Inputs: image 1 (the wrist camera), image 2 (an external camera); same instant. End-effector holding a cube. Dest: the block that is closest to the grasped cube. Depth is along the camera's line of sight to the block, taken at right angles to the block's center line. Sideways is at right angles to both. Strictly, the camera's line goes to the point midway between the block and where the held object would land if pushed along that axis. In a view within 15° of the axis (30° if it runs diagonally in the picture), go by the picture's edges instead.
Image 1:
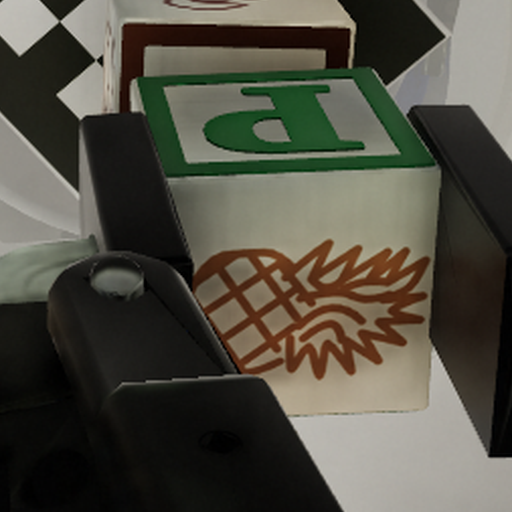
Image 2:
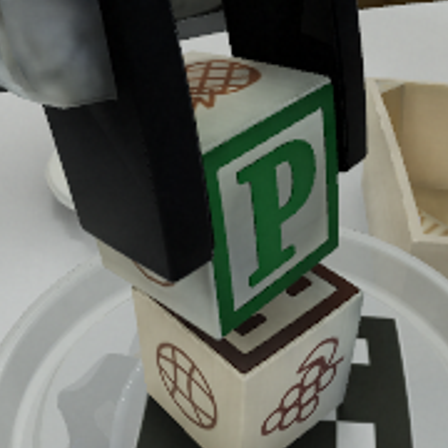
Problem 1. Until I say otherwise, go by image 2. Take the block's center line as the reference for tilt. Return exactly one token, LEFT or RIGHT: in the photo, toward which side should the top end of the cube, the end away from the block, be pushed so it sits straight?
RIGHT

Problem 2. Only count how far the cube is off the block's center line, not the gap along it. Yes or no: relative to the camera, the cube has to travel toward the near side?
Yes

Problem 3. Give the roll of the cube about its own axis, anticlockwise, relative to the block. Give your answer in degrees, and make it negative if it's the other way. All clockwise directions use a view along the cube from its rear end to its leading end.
3

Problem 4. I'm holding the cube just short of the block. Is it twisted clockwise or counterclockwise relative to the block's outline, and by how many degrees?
Counterclockwise, 3 degrees.
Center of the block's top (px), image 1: [230, 133]
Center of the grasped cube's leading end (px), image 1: [250, 181]
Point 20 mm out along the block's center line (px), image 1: [252, 192]
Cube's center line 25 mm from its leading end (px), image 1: [289, 279]
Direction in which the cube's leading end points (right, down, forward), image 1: [-0.02, -0.34, 0.94]
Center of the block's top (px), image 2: [247, 285]
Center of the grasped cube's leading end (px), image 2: [219, 256]
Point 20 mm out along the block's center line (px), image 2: [245, 182]
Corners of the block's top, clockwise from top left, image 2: [127, 283], [247, 215], [367, 289], [243, 379]
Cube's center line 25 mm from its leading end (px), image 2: [197, 119]
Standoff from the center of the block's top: 4.7 mm
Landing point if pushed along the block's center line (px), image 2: [220, 278]
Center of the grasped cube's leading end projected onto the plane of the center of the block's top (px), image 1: [245, 167]

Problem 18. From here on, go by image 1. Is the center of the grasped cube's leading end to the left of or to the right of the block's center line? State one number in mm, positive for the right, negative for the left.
0.3

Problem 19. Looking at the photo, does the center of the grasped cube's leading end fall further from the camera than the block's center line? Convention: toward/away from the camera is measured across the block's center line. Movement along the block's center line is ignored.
Yes

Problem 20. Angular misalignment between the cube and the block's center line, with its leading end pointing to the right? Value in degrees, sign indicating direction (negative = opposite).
0
